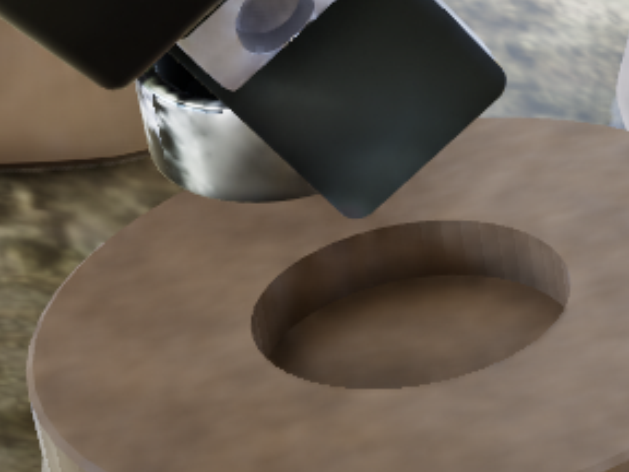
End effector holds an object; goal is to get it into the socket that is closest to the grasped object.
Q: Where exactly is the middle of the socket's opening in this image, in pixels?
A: (410, 301)

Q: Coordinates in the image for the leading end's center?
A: (283, 126)

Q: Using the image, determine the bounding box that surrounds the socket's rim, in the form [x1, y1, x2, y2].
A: [251, 220, 571, 389]

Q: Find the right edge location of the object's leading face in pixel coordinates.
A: (418, 102)

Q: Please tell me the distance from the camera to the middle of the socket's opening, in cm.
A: 41.2 cm

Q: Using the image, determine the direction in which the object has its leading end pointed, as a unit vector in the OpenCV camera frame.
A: [0.10, 0.79, 0.60]

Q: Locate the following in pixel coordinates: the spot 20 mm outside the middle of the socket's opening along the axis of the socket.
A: (381, 131)

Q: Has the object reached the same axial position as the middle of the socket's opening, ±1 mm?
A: no

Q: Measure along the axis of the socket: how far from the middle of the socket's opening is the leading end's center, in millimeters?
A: 15.7 mm

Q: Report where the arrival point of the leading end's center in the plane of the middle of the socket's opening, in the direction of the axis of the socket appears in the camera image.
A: (308, 256)

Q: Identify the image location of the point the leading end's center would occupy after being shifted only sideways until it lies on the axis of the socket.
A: (387, 169)

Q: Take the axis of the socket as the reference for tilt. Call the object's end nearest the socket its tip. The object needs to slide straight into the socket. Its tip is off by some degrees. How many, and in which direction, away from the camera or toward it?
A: 6 degrees, away from the camera.

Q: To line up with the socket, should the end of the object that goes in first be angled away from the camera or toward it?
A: toward

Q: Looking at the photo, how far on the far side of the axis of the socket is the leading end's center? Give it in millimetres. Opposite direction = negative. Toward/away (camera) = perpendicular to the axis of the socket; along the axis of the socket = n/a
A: 13.1

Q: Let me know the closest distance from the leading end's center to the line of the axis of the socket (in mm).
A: 16.3 mm
